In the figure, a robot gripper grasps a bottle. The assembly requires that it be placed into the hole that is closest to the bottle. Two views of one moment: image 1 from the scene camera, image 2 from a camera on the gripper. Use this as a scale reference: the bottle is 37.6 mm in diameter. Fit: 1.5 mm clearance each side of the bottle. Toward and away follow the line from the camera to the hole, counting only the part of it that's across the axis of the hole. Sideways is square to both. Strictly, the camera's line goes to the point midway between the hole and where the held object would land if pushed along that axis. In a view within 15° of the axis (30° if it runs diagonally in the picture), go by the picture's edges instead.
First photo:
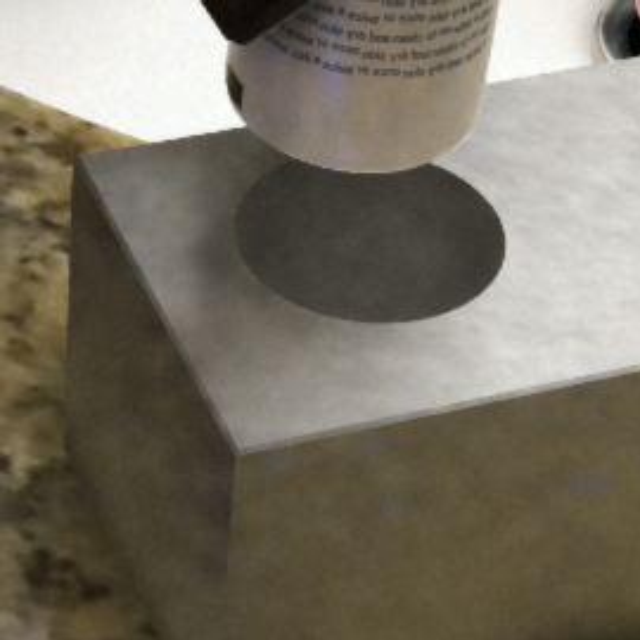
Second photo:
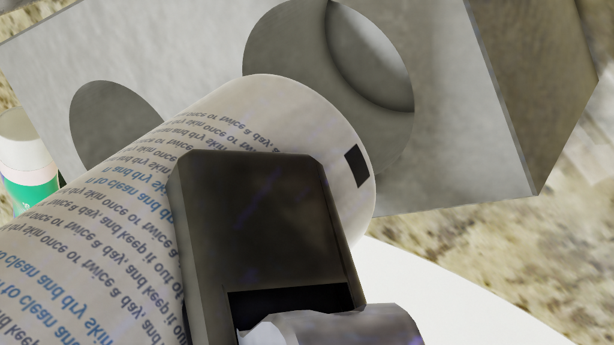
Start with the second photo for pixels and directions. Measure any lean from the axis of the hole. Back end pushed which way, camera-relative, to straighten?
Toward the camera.
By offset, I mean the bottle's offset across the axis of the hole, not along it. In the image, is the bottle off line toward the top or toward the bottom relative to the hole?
Toward the bottom
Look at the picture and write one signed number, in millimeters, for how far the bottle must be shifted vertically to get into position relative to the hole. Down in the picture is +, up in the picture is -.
-6 mm
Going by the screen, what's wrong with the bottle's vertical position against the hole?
It's low
